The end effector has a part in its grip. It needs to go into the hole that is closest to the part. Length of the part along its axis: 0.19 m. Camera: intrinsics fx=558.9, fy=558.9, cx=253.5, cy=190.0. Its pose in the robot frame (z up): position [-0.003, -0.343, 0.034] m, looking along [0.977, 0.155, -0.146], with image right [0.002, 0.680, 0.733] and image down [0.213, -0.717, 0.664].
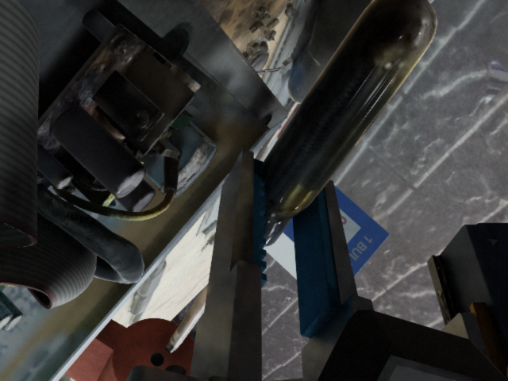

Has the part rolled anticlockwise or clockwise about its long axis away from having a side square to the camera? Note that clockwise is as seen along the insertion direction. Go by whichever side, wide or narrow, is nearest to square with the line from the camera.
Clockwise
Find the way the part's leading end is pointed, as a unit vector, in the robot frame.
[0.80, -0.61, 0.01]
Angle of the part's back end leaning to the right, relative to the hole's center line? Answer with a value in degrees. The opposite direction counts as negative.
2
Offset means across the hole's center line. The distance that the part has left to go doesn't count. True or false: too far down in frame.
False
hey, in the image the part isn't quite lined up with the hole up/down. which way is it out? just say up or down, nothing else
up
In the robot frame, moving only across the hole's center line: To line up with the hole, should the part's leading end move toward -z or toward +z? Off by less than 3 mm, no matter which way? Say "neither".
neither
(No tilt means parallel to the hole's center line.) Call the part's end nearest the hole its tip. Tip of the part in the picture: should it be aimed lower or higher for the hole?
higher
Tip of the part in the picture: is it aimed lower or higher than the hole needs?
lower
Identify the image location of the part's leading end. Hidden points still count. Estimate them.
x=168, y=352
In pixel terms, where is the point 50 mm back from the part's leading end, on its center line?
x=205, y=299
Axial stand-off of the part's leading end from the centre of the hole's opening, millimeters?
3.0 mm
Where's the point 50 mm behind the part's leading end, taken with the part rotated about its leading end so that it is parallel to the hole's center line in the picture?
x=201, y=305
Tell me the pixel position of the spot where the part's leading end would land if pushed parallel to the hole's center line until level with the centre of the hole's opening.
x=166, y=354
